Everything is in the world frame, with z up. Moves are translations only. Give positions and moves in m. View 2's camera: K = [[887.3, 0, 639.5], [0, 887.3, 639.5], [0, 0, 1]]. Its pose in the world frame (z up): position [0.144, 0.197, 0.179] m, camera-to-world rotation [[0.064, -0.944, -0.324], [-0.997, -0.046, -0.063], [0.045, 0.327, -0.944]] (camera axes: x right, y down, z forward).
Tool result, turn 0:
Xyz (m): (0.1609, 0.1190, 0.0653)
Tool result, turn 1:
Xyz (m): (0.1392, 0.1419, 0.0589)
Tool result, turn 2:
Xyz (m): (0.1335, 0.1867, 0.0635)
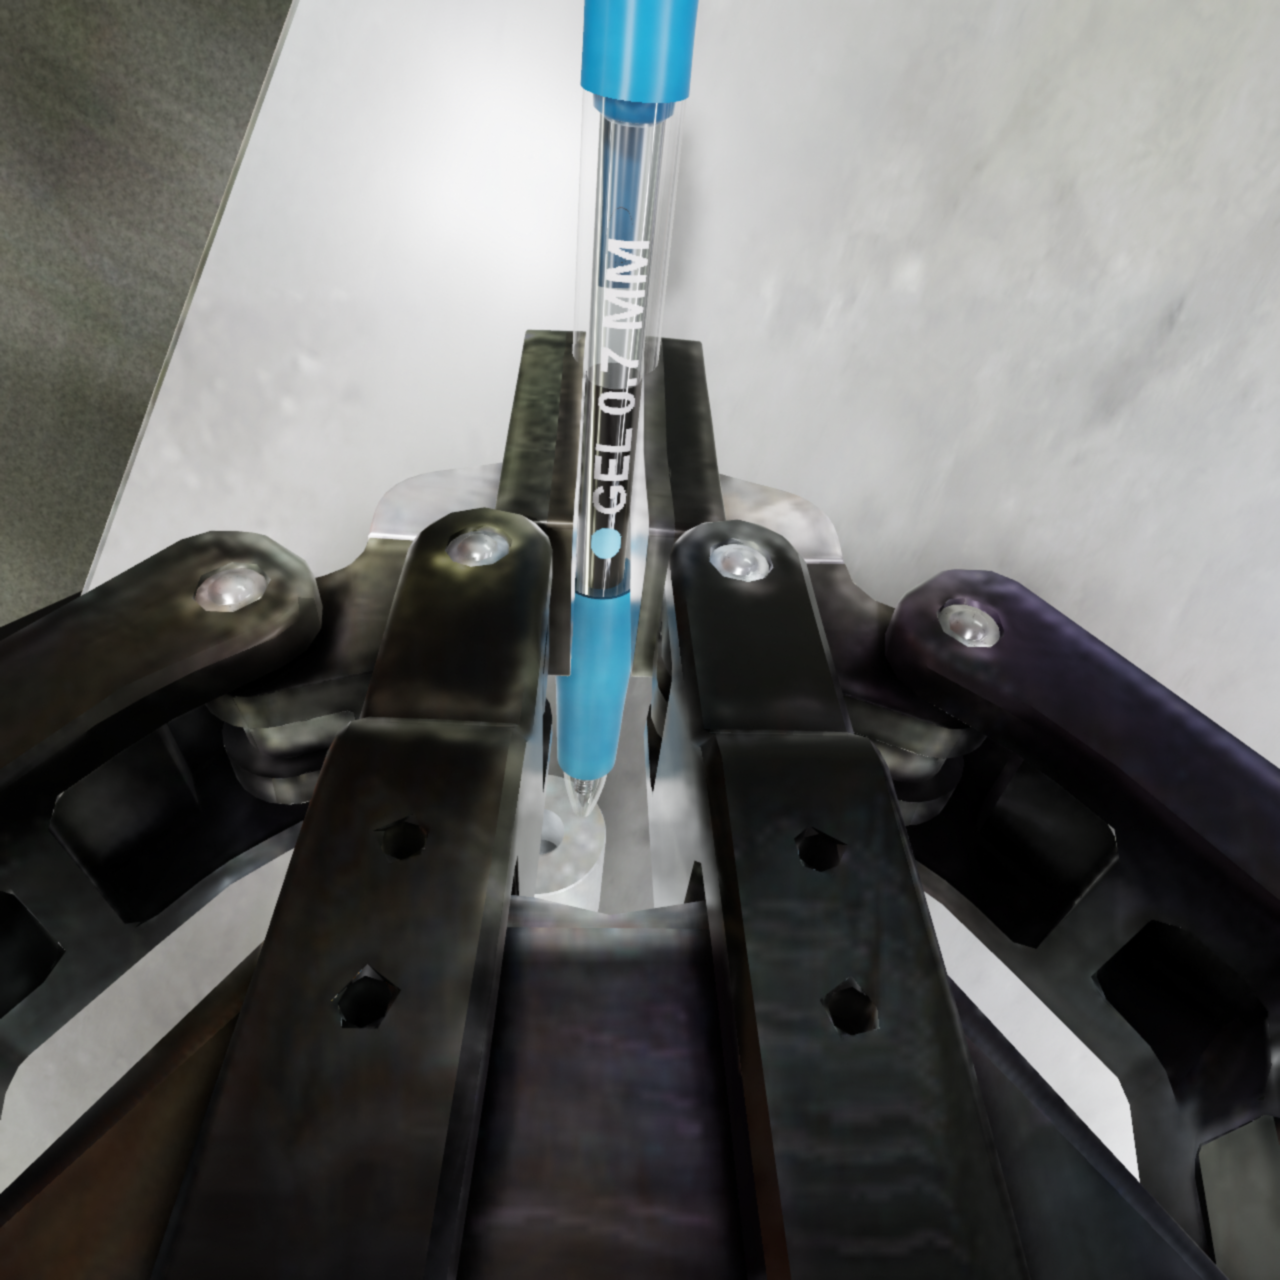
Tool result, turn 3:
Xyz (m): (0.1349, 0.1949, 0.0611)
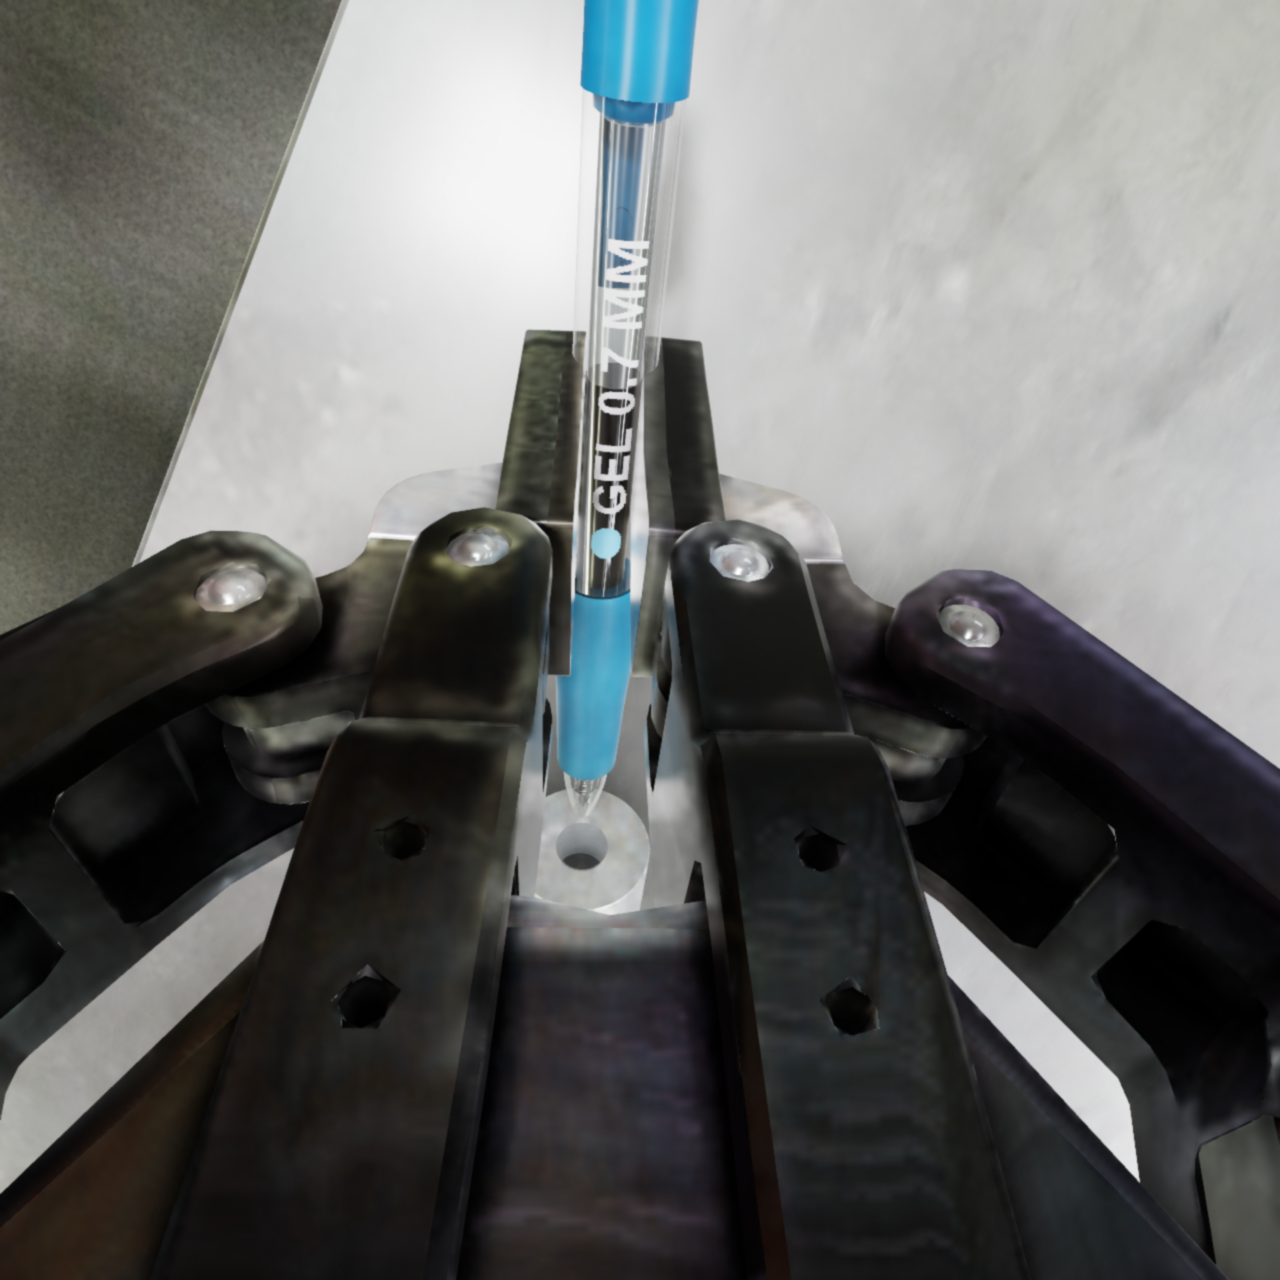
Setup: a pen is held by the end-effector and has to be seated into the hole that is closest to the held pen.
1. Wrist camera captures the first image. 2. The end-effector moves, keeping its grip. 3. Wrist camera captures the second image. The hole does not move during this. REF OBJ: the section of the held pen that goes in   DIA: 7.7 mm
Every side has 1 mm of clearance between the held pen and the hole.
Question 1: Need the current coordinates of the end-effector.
(0.1349, 0.1949, 0.0611)

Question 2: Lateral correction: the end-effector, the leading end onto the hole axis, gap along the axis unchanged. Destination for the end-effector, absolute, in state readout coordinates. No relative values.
(0.1336, 0.1947, 0.0633)

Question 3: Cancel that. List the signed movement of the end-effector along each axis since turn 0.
(-0.0260, 0.0759, -0.0042)

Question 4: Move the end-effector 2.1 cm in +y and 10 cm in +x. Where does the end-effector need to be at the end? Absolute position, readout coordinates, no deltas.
(0.2349, 0.2159, 0.0611)
